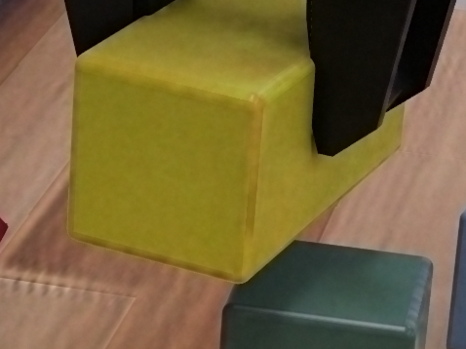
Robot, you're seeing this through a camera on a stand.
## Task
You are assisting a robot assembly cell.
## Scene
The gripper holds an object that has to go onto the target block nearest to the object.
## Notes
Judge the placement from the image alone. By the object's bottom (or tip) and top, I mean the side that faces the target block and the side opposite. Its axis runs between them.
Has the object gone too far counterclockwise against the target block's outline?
No
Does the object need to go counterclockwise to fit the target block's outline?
Yes
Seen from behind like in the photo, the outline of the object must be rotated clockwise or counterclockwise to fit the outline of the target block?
counterclockwise
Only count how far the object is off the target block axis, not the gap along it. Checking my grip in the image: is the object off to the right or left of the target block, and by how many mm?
Left, 14 mm
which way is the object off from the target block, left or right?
left
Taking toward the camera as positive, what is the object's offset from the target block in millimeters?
-5 mm
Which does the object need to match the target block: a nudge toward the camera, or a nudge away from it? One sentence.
It needs a nudge toward the camera.
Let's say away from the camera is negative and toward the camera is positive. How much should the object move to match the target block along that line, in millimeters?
+5 mm
